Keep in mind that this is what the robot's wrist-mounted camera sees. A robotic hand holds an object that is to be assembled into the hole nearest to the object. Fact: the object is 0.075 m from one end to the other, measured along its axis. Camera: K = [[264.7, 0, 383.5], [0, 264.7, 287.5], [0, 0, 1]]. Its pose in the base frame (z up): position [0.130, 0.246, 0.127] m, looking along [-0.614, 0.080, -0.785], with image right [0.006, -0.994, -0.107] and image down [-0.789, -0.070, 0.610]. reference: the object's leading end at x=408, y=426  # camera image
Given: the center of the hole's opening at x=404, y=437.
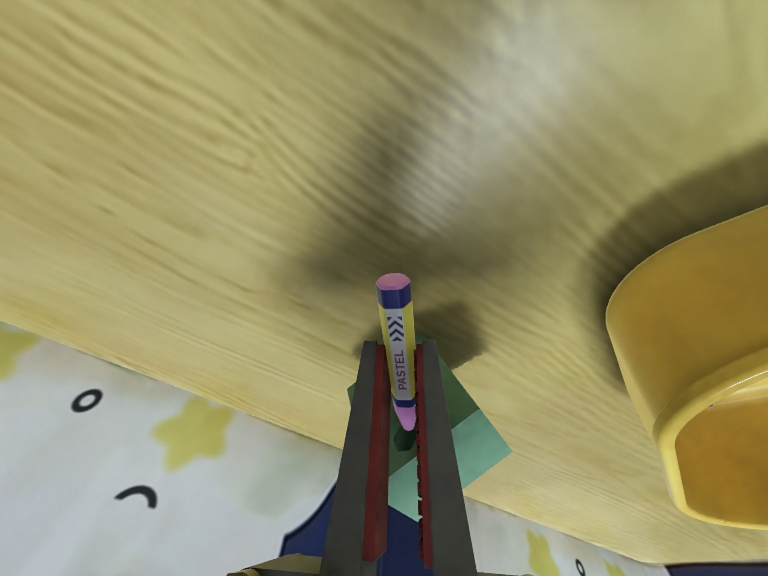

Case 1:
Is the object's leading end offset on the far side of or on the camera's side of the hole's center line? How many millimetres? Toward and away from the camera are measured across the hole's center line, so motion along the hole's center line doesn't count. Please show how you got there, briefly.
Leading end at x=408, y=426, hole at x=404, y=437
Gap along the axis ≈ 3.3 mm
Pushed straight in, it lands at x=412, y=429
Its miss has a component of 1.5 px towards the camera
Scale that way ≈ 1.85 px/mm
Offset = 1.5 / 1.85 = 0.8 mm
So: 0.8 mm to the camera's side

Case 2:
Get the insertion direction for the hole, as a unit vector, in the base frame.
[-0.83, -0.55, 0.00]

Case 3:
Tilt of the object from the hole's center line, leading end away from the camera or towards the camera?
away

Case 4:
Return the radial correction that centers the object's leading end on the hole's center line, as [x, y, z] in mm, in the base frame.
[-2.1, 3.2, 3.2]

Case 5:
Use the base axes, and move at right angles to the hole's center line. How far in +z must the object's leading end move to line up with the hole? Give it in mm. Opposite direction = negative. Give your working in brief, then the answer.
Move down in the image ≈ 4.9 mm, along [-0.36, 0.54, 0.76]
Move away from the camera ≈ 0.8 mm, along [-0.42, 0.63, -0.65]
z: 4.9 × 0.76 + 0.8 × -0.65 = 3.2 mm
So: 3.2

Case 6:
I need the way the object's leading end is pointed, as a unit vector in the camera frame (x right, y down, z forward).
[0.11, 0.88, 0.47]
